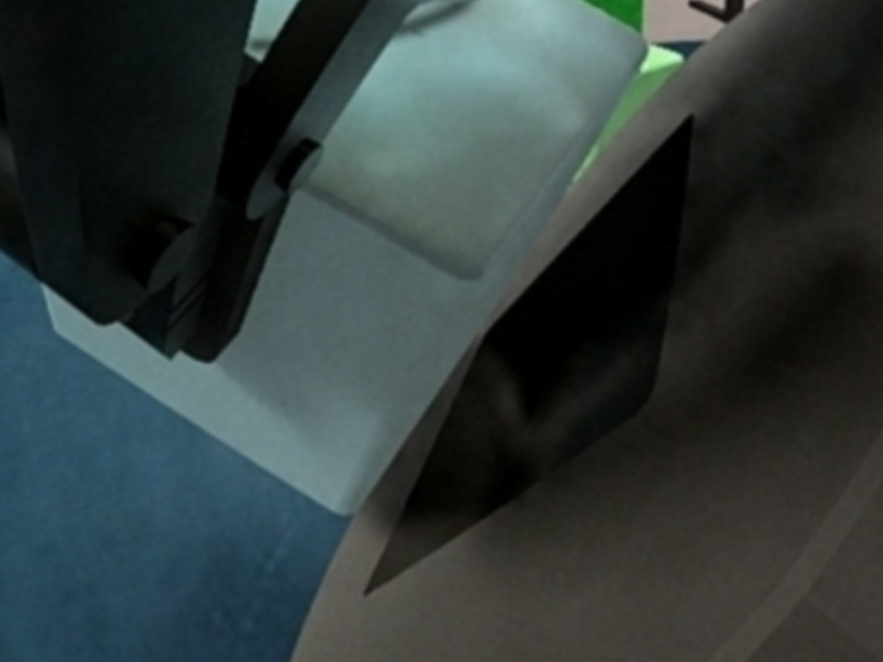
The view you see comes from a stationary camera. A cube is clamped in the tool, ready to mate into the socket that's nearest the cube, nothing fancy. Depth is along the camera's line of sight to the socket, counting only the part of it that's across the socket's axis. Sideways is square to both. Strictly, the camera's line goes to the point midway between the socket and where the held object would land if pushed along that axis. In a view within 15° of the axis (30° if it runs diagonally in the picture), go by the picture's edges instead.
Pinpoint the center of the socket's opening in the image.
(532, 352)
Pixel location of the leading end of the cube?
(502, 286)
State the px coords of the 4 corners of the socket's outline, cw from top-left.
(694, 108), (652, 403), (359, 599), (484, 333)
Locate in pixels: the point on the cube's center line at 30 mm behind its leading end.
(347, 192)
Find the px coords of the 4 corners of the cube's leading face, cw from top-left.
(657, 41), (509, 288), (350, 523), (485, 280)
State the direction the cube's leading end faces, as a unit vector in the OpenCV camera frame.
[0.84, 0.55, -0.04]
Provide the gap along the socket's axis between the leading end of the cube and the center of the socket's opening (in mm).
10 mm
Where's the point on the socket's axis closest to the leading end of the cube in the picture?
(481, 317)
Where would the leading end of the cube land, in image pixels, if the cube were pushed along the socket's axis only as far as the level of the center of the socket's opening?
(552, 321)
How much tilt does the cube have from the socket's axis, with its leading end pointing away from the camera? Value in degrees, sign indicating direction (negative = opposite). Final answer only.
-10
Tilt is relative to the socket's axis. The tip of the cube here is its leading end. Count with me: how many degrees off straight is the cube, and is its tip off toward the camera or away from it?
10 degrees, toward the camera.
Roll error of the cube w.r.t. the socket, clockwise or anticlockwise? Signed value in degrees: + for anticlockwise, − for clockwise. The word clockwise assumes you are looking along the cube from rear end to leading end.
-7
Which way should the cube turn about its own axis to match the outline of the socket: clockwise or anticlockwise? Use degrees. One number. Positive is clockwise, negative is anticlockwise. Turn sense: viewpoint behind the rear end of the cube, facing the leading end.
-7
